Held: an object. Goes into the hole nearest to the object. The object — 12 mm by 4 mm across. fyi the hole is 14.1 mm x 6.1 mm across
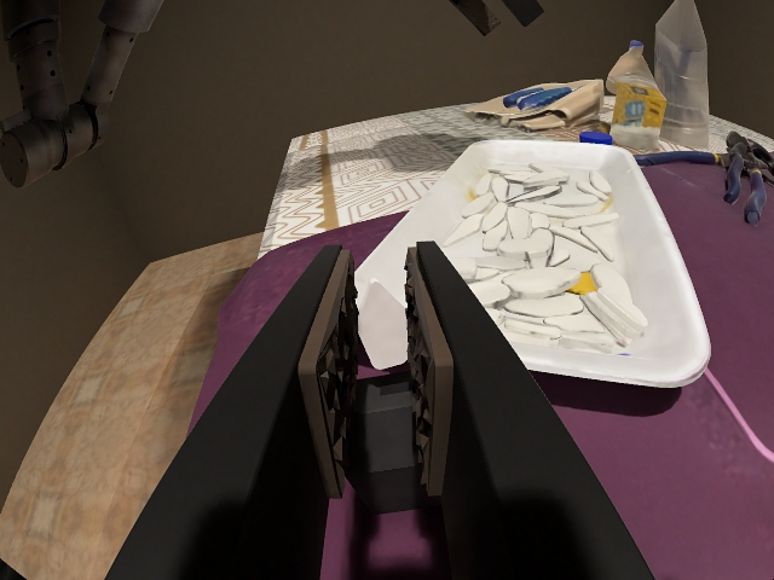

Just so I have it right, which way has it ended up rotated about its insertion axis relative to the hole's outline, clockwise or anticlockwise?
Anticlockwise
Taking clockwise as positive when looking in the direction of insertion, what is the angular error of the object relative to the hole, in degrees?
-9°
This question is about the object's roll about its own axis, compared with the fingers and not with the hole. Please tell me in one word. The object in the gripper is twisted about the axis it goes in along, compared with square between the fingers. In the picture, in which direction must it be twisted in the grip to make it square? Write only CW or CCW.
CW
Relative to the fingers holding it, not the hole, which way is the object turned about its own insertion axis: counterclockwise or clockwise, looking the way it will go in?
Counterclockwise
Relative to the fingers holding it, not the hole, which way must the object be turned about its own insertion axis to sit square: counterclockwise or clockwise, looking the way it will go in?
Clockwise
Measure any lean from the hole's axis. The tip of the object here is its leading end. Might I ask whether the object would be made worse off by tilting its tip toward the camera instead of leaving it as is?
No
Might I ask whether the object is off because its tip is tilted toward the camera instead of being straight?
No
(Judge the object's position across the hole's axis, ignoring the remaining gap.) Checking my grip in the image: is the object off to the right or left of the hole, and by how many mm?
Left, 3.2 mm
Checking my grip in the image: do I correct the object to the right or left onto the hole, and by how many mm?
Right, 3.2 mm
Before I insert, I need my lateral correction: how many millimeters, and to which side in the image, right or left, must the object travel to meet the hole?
3.2 mm, right
